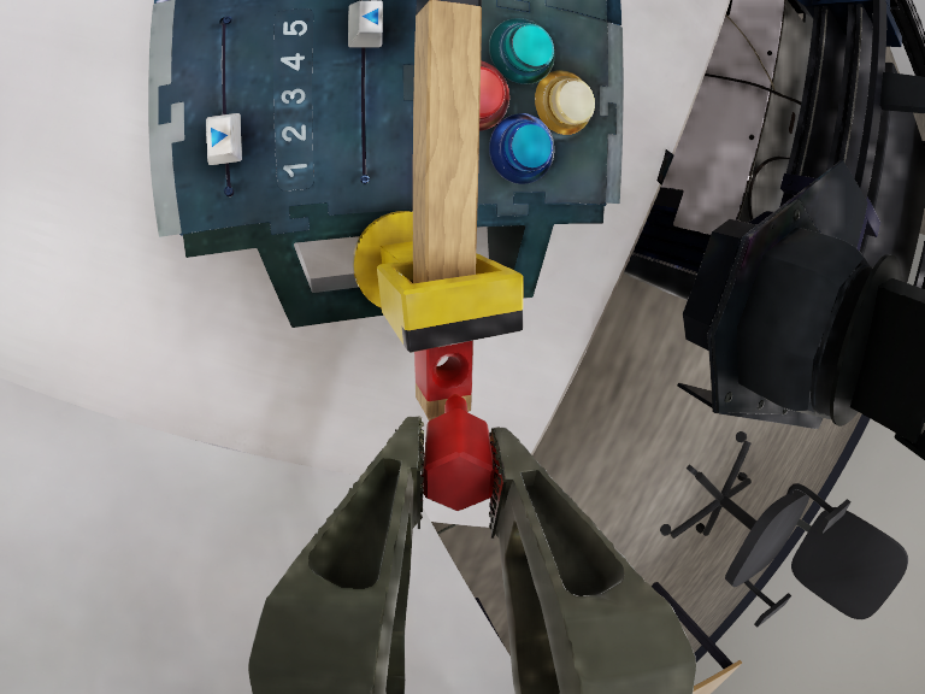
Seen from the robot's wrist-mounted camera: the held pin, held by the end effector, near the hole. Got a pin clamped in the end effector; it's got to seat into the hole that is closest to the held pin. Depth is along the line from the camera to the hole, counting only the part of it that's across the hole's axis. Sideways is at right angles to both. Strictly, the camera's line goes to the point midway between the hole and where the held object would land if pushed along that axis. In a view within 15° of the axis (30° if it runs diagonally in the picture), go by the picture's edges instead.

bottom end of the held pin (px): (455, 397)
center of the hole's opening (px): (450, 370)
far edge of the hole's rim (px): (459, 382)
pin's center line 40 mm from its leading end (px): (458, 475)
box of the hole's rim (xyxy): [433, 354, 467, 387]
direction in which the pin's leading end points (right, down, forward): [-0.03, -0.38, 0.92]
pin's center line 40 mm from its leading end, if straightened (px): (509, 468)
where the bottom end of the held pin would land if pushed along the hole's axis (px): (452, 393)

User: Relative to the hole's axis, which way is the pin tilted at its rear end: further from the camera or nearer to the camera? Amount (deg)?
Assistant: nearer, 11°

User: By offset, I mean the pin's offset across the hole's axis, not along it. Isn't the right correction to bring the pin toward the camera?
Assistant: Yes

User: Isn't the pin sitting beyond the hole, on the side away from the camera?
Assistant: Yes

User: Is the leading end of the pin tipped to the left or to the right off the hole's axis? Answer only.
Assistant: right

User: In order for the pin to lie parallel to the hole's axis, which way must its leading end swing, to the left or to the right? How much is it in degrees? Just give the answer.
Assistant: left, 16°
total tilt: 19°
